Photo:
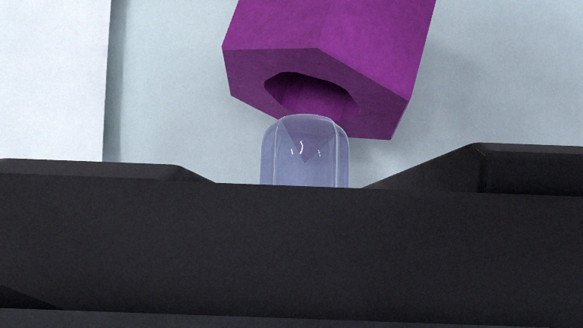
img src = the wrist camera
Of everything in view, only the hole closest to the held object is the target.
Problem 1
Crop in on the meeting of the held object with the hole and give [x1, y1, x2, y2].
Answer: [220, 0, 410, 190]
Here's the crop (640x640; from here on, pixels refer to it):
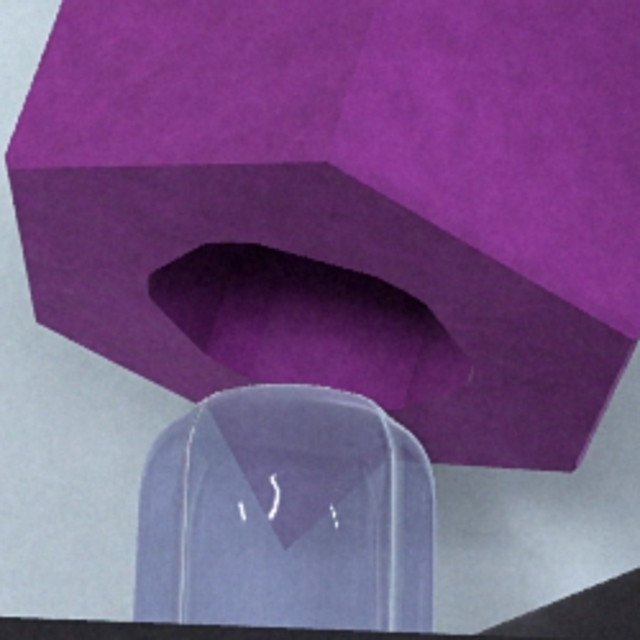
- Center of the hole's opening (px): (308, 330)
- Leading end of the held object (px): (289, 411)
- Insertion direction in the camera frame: [0.28, -0.91, 0.30]
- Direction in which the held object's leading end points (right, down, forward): [0.03, -0.94, 0.34]
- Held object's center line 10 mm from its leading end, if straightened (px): (245, 553)
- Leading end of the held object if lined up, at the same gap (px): (295, 373)
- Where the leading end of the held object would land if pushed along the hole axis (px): (302, 370)
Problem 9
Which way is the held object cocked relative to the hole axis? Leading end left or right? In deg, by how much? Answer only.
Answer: 14° left
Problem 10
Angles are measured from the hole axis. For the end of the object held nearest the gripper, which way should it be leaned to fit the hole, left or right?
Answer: left
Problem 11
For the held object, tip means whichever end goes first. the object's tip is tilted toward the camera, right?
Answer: no
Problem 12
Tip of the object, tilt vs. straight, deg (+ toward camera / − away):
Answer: -3°
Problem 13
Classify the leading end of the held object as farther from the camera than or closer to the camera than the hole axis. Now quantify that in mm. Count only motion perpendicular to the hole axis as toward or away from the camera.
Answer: 6.4 mm farther
